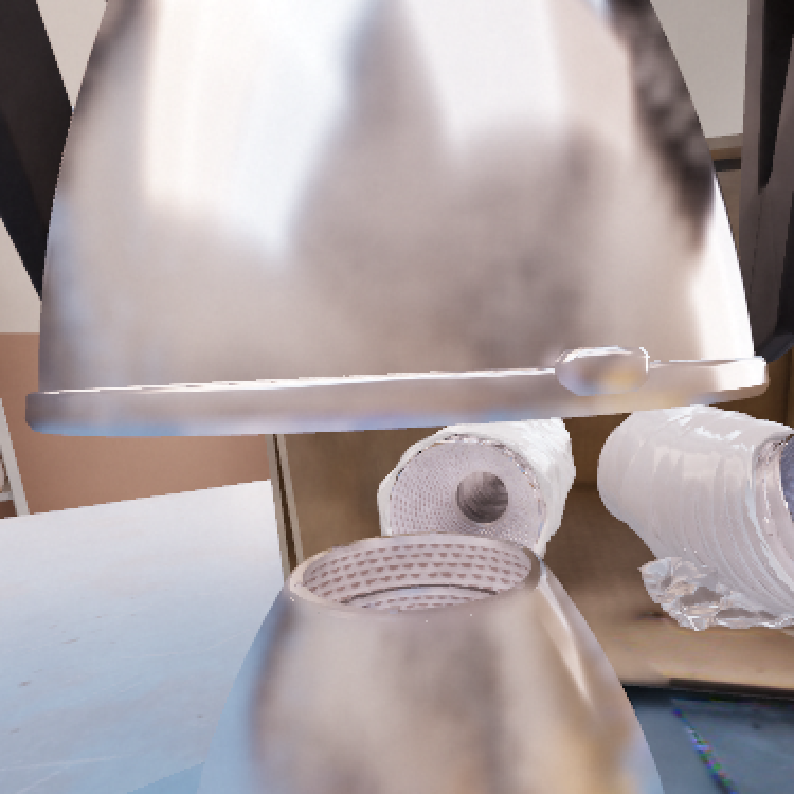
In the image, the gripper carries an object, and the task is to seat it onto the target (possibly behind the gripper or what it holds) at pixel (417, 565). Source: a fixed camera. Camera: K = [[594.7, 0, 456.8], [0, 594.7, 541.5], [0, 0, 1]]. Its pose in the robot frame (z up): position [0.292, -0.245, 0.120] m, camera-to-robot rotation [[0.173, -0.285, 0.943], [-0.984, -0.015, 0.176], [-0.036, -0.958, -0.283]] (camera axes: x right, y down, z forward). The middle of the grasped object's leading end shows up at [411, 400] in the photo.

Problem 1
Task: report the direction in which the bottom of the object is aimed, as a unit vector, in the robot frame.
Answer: [-0.01, -0.01, -1.00]
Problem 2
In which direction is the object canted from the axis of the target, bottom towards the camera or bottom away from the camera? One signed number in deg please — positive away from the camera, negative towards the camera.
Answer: -1
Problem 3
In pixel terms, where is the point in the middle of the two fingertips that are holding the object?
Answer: [405, 370]
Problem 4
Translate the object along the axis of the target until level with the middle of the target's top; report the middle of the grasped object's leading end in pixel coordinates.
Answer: [421, 572]
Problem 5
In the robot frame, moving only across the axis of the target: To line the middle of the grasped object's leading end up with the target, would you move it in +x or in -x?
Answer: +x
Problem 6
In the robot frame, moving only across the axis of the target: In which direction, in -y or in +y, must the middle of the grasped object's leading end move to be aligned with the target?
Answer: +y
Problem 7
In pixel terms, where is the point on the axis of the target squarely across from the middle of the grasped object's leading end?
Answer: [408, 399]
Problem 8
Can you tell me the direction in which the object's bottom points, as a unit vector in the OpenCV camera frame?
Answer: [0.05, 0.96, 0.27]
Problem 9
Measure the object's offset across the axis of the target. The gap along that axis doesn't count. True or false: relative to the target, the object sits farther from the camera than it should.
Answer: False
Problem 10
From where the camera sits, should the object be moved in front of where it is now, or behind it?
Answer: behind
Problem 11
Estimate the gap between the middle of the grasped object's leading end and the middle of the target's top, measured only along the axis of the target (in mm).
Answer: 20.4
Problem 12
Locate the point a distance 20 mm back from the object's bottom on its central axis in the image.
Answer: [398, 202]
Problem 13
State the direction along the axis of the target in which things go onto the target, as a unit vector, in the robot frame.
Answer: [0.00, 0.00, -1.00]
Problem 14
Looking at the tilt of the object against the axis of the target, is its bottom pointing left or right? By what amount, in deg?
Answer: 1° right
